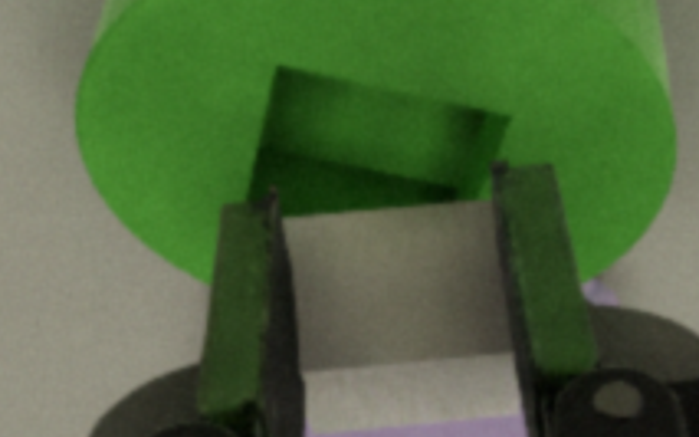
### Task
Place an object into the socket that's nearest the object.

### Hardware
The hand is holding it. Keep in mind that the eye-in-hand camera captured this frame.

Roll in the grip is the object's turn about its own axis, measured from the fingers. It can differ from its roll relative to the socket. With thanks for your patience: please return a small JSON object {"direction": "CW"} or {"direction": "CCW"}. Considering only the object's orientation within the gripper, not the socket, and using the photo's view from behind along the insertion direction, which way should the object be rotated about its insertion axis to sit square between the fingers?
{"direction": "CCW"}
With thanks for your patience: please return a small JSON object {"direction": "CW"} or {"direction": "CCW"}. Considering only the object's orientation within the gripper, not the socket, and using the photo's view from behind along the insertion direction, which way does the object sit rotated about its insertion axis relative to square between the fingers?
{"direction": "CW"}
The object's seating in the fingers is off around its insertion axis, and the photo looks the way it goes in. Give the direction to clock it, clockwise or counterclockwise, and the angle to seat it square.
counterclockwise, 3°
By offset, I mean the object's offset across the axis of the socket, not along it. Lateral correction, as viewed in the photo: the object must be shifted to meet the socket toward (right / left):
Left
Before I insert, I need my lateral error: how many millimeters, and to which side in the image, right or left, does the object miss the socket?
4 mm, right
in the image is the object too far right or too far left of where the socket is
too far right
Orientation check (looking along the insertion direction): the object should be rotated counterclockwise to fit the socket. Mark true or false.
False
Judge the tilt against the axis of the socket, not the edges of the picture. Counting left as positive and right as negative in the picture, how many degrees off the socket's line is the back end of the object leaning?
-9°
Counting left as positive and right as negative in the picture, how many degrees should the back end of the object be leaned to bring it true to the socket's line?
9°
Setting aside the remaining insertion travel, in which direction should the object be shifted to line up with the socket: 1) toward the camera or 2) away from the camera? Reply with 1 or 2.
1
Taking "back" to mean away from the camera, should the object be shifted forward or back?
forward
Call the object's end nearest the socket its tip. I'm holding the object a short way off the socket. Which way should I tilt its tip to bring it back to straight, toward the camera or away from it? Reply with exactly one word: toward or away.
away
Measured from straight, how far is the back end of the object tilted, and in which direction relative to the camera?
13°, away from the camera
